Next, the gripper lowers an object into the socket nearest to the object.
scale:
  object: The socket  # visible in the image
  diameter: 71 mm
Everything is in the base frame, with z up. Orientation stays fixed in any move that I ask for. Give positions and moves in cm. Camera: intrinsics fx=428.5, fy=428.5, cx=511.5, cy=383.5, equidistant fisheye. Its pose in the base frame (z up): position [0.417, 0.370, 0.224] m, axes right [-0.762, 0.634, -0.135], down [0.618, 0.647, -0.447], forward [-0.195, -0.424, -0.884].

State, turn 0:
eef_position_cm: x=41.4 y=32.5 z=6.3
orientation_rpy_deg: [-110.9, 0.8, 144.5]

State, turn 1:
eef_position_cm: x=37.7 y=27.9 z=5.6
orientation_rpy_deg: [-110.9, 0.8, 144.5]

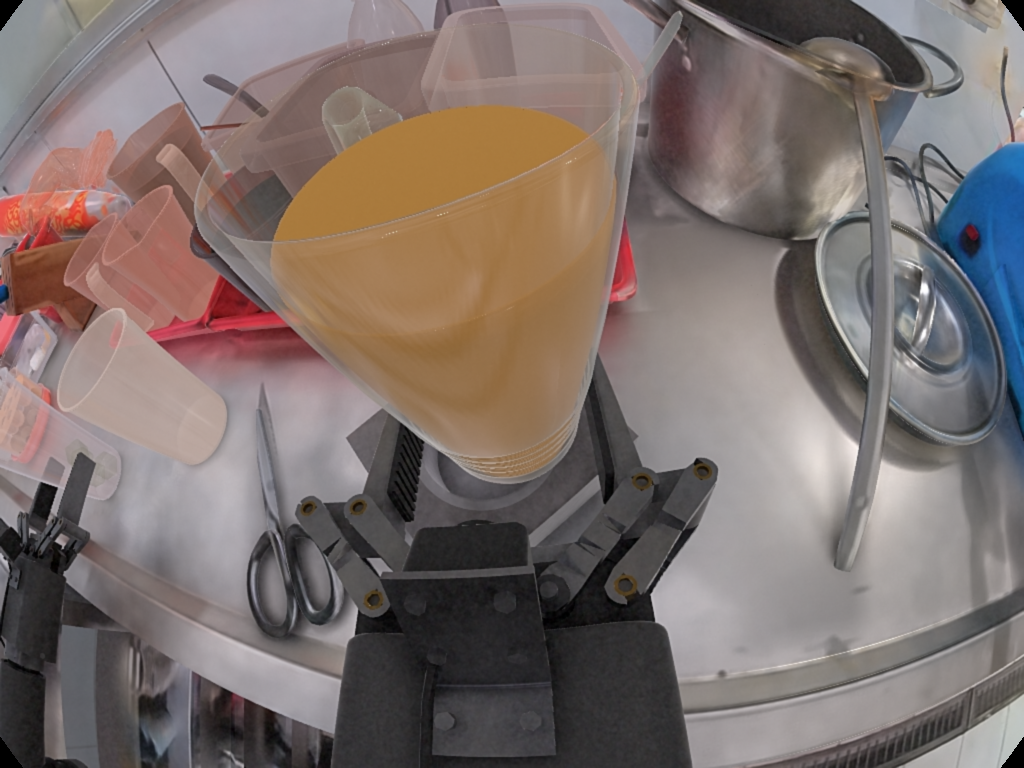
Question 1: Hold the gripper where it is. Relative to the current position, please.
x=0.0 y=0.0 z=0.0
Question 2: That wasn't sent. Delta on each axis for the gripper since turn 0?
x=-3.7 y=-4.6 z=-0.7
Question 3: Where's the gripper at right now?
x=37.7 y=27.9 z=5.6
